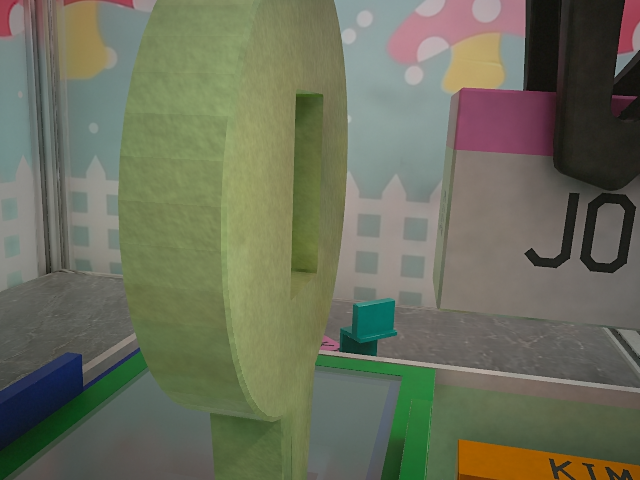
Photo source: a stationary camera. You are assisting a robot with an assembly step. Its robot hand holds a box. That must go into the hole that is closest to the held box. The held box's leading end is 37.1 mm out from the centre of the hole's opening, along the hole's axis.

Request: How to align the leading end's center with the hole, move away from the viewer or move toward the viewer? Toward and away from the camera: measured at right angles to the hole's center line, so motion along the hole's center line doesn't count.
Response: Away
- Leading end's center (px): (444, 195)
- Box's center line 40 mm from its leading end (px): (606, 208)
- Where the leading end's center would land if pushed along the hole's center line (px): (305, 187)
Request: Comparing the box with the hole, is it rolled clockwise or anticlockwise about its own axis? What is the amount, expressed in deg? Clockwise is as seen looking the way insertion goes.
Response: Clockwise, 0.3°
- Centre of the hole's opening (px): (307, 192)
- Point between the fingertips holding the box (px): (563, 166)
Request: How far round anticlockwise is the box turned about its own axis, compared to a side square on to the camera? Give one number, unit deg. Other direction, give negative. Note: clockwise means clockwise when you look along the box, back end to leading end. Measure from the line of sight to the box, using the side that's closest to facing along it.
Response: 6.3
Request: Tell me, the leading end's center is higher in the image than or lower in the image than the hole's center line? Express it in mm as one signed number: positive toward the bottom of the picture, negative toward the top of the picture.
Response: -1.2
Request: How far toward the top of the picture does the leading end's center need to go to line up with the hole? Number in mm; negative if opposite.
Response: -1.2
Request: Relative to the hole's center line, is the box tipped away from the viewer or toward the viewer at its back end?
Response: Away
